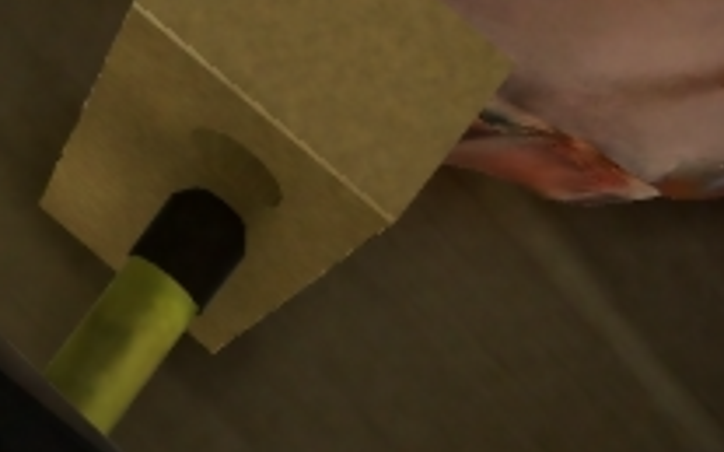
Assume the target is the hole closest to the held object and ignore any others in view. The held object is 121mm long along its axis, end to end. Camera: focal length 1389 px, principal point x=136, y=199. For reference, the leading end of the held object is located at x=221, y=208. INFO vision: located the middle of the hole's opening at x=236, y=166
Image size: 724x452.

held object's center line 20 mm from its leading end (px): x=131, y=316
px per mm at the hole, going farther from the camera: 3.0
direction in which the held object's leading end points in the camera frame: [0.63, -0.73, 0.26]
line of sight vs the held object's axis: 73°
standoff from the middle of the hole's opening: 3.3 mm
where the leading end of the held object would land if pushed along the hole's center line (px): x=235, y=192
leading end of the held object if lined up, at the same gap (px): x=222, y=183
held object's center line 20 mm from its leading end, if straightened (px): x=133, y=314
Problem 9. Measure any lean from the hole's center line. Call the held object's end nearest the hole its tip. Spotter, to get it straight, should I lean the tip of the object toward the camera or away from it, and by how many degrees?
Away from the camera, 5°
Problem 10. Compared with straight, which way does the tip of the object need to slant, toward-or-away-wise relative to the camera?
Away from the camera
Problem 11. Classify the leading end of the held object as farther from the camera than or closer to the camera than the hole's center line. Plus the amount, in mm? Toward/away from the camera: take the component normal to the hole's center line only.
7.3 mm farther
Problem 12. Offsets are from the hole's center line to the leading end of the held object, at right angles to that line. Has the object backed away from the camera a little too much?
Yes
